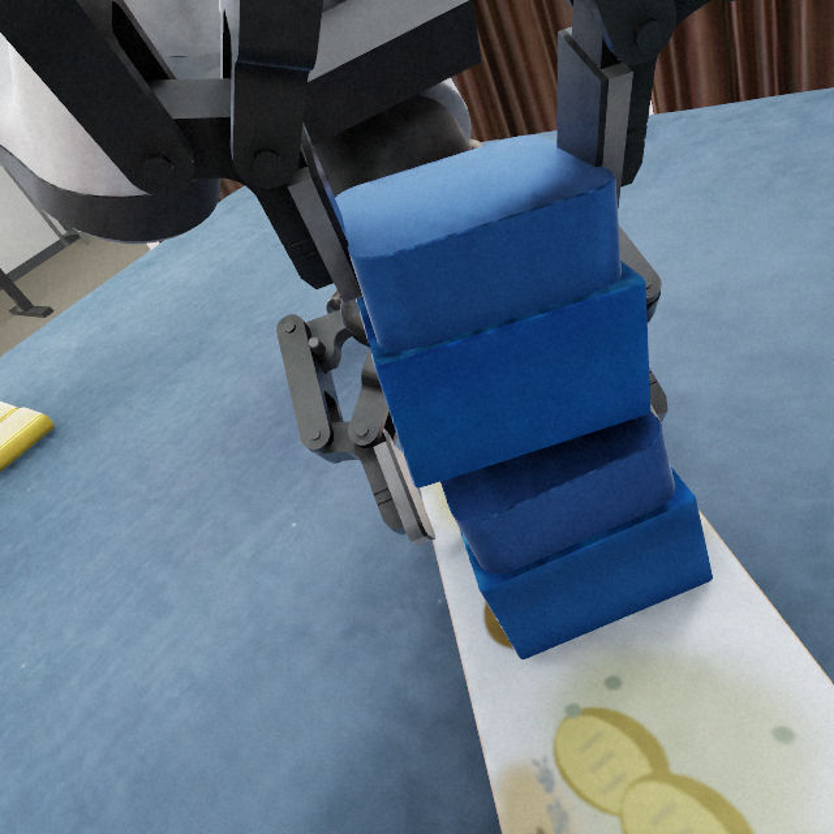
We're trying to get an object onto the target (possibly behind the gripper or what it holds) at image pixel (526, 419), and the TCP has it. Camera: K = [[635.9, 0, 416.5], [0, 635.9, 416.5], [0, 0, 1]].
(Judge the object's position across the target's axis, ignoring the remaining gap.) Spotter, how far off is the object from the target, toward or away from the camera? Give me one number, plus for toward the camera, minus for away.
-9 mm

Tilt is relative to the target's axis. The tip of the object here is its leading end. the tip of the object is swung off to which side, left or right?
left

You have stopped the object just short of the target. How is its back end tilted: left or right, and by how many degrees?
Right, 9°

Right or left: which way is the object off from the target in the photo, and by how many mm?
Left, 4 mm

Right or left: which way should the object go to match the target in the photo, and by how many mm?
Right, 4 mm

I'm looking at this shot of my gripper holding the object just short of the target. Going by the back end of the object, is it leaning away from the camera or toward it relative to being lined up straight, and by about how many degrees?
Away from the camera, 2°

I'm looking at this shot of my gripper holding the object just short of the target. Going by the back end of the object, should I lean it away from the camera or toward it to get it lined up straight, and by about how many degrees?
Toward the camera, 2°

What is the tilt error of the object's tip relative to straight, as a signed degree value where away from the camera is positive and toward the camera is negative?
-2°
